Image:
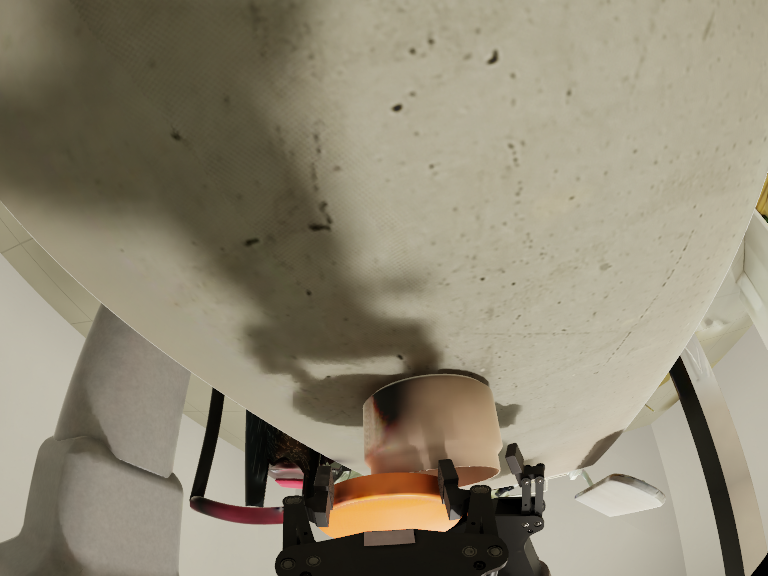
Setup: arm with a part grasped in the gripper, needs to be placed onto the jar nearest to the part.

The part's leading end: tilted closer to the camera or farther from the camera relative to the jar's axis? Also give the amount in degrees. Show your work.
If it were straight, the part would be seen about 83° from end-on
It's seen about 67° from end-on
Its back end leans 83 - 67 = 16° closer to the camera, so its leading end points farther from the camera
Answer: farther, 16°
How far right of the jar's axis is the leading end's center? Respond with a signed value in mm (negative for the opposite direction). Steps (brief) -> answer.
Leading end at (388, 505), jar at (436, 481)
Gap along the axis ≈ 13.7 mm
Pushed straight on, it lands at (387, 484)
Its miss has a component of 48.8 px left
Scale that way ≈ 1.57 px/mm
Offset = 48.8 / 1.57 = 31.1 mm
Answer: -31.1
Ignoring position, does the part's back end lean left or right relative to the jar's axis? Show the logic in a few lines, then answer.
Leading end at (388, 505)
10 mm back along its center line: (389, 519)
If it were straight, that would be at (389, 520)
The difference has a component of 0.6 px right
At about 1.63 px/mm, that's 0.6 / 1.63 = 0.4 mm
Its back end leans asin(0.4 / 10) = 2° that way, so its leading end points left
Answer: right
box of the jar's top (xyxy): [371, 465, 499, 492]
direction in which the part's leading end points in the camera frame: [-0.06, -0.55, 0.83]
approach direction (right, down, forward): [-0.05, -0.76, 0.64]
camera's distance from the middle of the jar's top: 25.2 cm
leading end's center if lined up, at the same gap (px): (438, 501)
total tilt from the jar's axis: 16°
